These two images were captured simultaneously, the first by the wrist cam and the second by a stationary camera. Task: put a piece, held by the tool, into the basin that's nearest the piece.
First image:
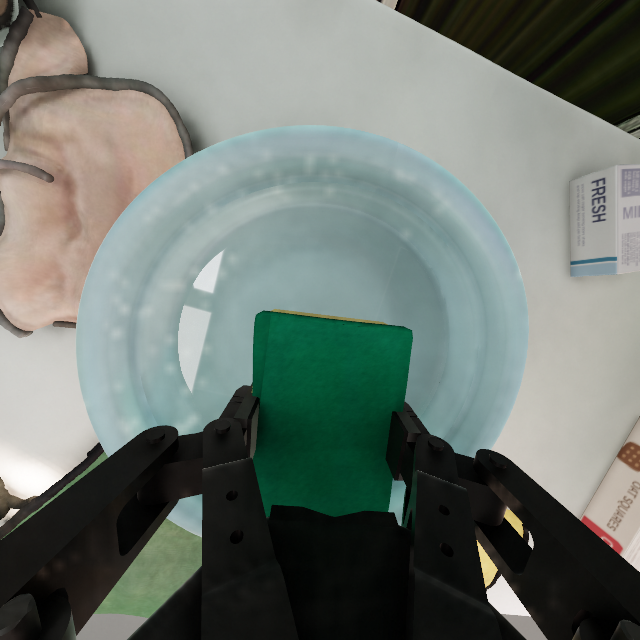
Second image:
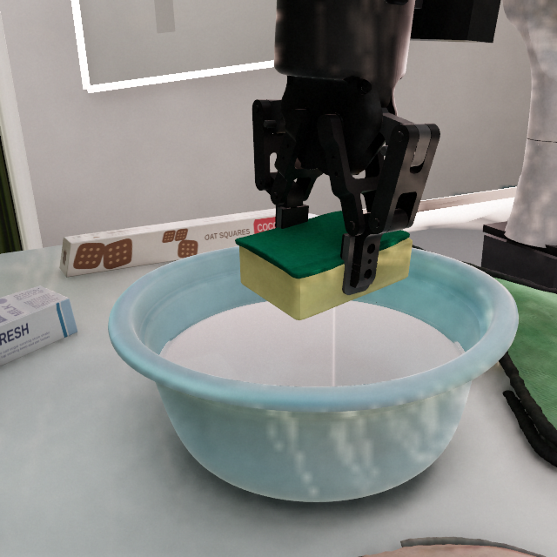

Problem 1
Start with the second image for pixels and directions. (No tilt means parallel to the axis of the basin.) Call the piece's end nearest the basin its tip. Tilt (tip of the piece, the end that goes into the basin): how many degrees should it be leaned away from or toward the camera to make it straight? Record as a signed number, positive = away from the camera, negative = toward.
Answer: -6°
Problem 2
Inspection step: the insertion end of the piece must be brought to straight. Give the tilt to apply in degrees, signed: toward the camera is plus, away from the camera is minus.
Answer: 6°
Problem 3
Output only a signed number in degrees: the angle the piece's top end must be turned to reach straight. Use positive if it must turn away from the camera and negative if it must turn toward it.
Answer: 6
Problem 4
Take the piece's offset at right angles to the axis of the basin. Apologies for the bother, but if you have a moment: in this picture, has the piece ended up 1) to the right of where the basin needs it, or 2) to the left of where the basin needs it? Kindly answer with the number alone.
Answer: 1
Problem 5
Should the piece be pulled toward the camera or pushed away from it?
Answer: pulled
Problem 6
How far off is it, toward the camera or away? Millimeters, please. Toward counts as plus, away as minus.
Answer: -6 mm
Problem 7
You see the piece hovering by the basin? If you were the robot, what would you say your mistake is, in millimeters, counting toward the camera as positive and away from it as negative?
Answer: -6 mm
